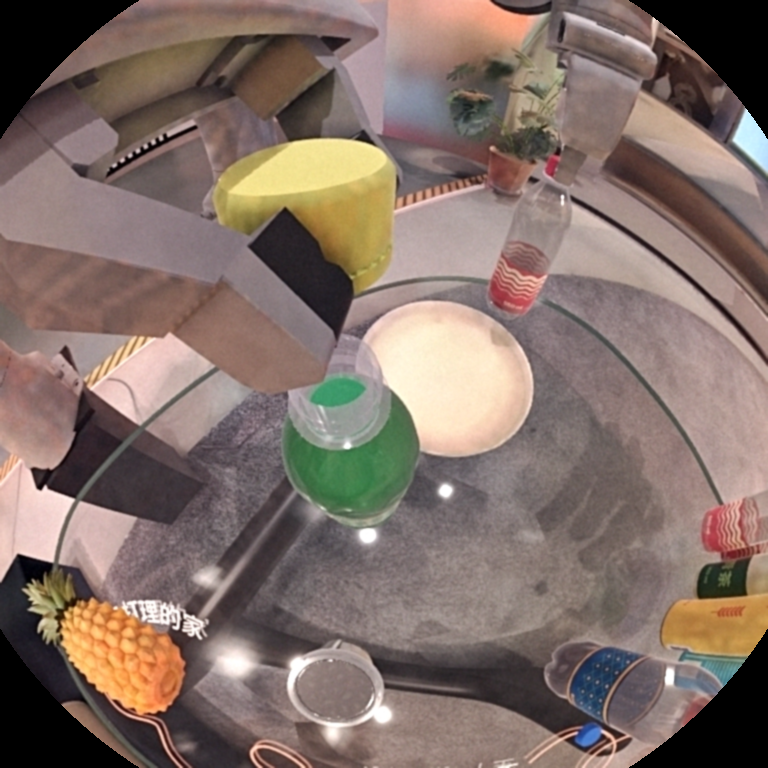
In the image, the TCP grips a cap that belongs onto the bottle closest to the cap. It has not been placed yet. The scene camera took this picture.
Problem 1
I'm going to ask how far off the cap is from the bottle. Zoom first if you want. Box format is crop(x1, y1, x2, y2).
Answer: crop(150, 20, 600, 470)
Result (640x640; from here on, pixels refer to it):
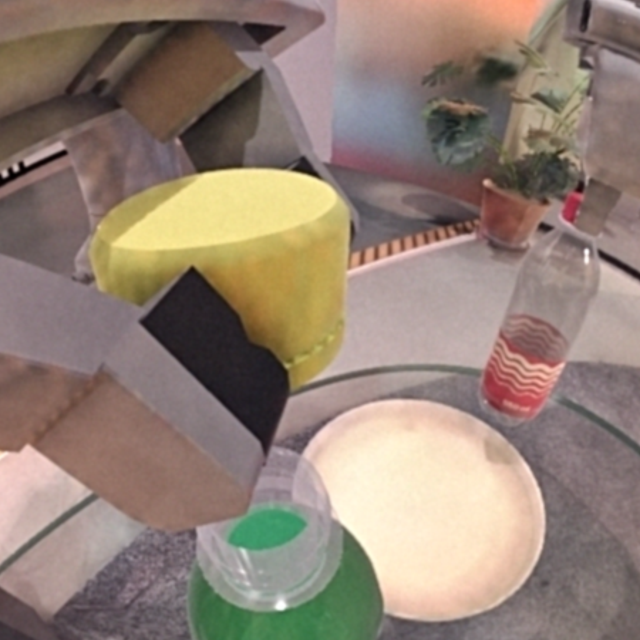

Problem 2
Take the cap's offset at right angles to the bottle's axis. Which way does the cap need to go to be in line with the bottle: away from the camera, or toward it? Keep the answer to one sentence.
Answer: It needs to go toward the camera.

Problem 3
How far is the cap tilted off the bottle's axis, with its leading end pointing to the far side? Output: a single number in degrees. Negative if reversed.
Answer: -1.0
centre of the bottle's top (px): (259, 497)
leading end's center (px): (231, 329)
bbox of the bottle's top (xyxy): [194, 444, 326, 559]
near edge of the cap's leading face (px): (245, 405)
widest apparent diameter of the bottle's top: 134 px
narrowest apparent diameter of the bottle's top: 113 px
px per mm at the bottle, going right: 5.3

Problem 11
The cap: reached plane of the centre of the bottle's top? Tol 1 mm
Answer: no
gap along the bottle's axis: 33.8 mm
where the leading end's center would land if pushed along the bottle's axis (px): (257, 469)
